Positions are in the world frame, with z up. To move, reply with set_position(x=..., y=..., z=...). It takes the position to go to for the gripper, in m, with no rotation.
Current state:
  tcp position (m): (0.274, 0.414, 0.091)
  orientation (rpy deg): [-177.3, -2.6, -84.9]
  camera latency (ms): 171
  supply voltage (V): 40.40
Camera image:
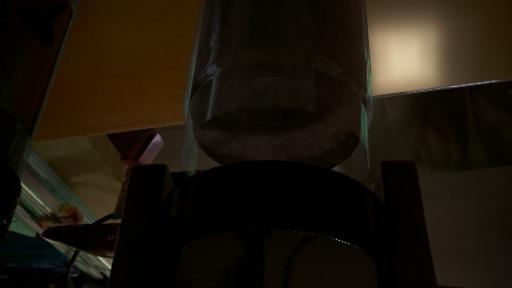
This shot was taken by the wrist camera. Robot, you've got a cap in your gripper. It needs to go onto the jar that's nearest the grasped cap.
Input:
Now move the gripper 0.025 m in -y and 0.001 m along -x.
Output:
set_position(x=0.273, y=0.389, z=0.091)

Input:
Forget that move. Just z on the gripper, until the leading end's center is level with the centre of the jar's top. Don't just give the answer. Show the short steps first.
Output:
Now at (0.274, 0.414, 0.091)
Move by (0.000, 0.000, -0.020)
x: 0.274 + 0.000 = 0.274
y: 0.414 + 0.000 = 0.414
z: 0.091 - 0.020 = 0.071
Answer: set_position(x=0.274, y=0.414, z=0.071)

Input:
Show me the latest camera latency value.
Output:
171 ms
